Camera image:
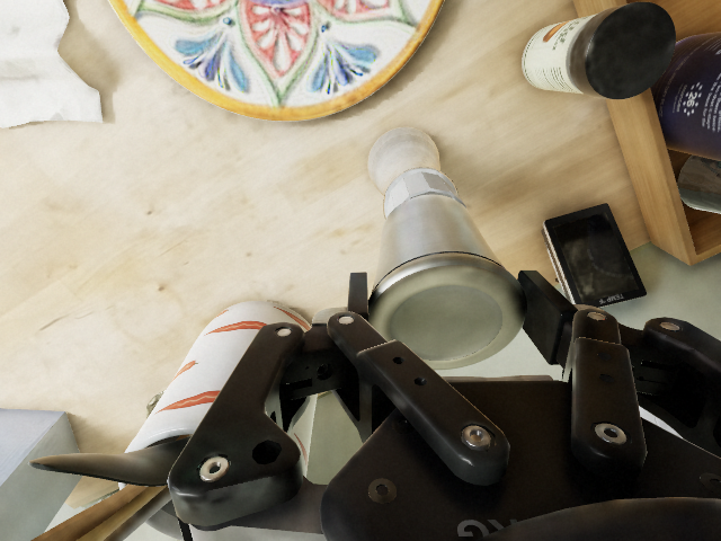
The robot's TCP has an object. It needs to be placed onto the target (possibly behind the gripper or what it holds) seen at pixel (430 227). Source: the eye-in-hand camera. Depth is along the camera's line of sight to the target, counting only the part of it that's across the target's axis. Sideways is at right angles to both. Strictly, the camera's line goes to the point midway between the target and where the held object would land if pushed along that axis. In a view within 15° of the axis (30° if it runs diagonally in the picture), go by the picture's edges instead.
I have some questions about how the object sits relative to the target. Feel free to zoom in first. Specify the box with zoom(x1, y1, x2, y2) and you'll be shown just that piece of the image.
zoom(300, 120, 550, 370)
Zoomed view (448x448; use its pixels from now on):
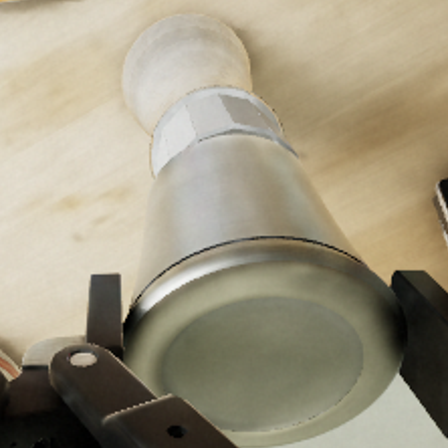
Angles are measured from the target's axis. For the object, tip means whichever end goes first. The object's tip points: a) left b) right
b
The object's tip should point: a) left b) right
a
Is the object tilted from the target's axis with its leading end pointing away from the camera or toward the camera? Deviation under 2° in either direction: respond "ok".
toward
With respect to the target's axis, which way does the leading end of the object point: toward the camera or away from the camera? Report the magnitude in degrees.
toward, 13°
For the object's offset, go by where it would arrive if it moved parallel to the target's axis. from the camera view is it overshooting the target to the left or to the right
to the left
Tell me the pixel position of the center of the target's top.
x=234, y=193
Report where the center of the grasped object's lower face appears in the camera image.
x=228, y=206
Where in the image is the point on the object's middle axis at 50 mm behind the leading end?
x=252, y=328
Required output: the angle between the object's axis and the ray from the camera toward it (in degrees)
36°
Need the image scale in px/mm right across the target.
3.4
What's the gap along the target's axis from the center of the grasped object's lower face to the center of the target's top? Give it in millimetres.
7.3 mm
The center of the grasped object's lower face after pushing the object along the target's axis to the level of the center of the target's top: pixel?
x=224, y=197
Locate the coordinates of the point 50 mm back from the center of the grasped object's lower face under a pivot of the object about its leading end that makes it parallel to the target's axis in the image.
x=259, y=285
